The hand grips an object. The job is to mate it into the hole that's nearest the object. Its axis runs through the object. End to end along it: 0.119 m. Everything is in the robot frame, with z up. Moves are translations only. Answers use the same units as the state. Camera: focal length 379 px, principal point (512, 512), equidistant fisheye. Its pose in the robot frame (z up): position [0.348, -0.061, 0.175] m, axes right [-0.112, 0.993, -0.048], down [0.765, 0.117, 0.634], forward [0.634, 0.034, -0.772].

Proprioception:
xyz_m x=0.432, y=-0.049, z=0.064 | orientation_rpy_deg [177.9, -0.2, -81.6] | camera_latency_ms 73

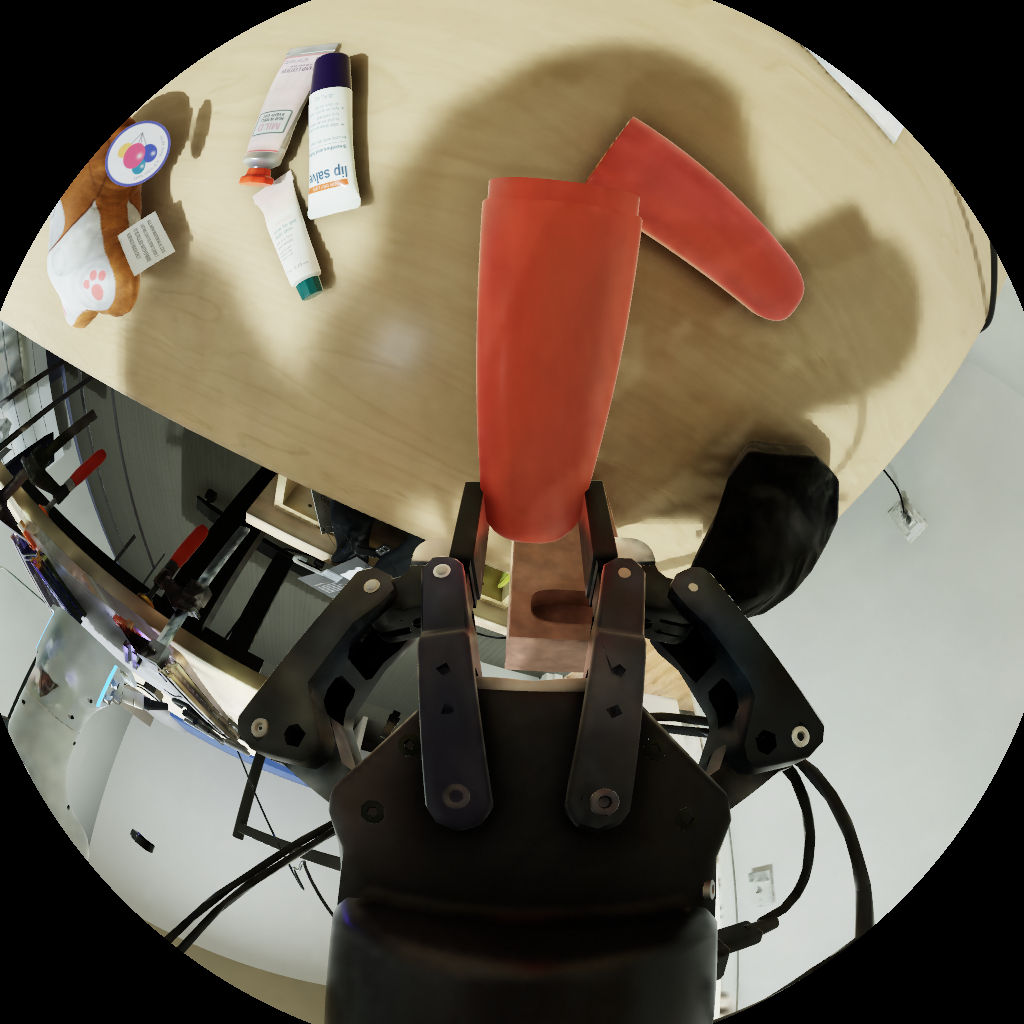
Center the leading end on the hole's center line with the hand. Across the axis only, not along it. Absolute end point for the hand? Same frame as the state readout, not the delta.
x=0.431, y=-0.028, z=0.075
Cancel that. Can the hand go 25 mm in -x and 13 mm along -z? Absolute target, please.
x=0.407, y=-0.049, z=0.051
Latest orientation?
[177.9, -0.2, -81.6]
